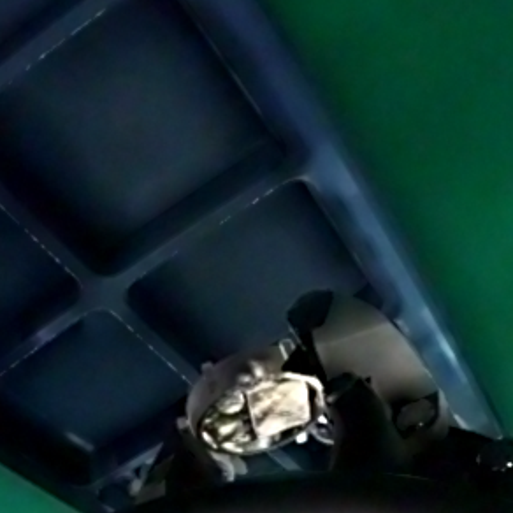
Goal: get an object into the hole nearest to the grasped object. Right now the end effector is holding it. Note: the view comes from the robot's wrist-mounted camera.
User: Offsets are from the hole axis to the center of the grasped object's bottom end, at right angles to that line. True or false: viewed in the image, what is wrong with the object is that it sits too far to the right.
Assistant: False
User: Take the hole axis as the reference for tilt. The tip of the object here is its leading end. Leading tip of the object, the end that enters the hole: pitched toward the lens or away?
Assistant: Toward the lens
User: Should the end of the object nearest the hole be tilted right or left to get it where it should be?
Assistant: right
